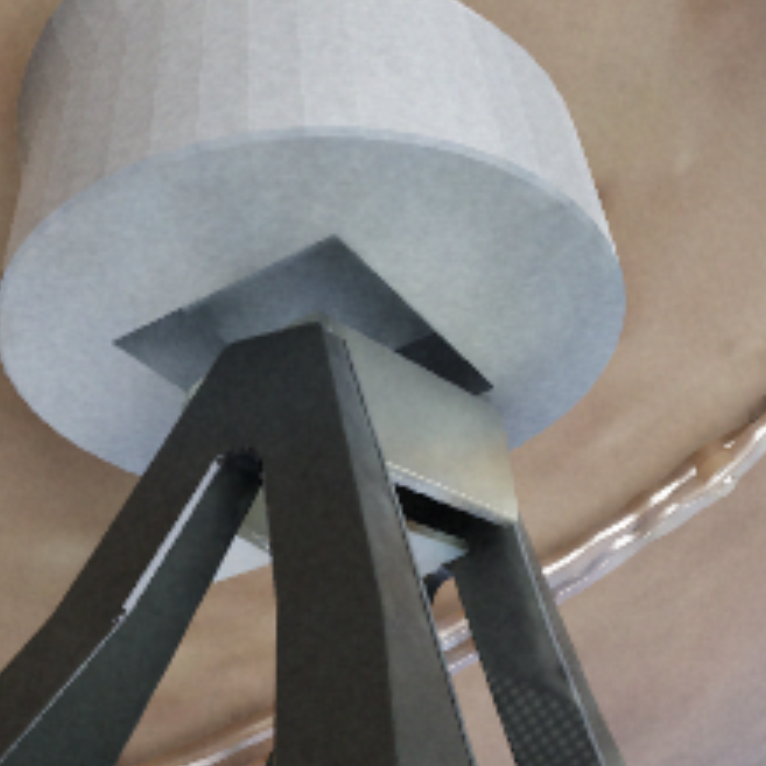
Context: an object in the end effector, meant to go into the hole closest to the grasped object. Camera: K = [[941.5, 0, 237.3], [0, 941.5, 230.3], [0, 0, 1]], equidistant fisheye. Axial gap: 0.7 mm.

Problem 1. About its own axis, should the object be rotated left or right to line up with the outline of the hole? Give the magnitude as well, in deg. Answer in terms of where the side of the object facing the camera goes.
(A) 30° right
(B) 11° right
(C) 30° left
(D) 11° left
B
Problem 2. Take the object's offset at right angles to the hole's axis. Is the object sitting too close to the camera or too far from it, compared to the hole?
Too far
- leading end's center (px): (344, 394)
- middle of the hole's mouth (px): (312, 367)
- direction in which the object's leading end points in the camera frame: [0.02, -0.76, 0.65]
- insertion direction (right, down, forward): [0.01, -0.75, 0.67]
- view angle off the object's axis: 59°
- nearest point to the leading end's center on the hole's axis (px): (312, 372)
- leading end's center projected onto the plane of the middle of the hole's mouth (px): (343, 390)
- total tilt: 1°
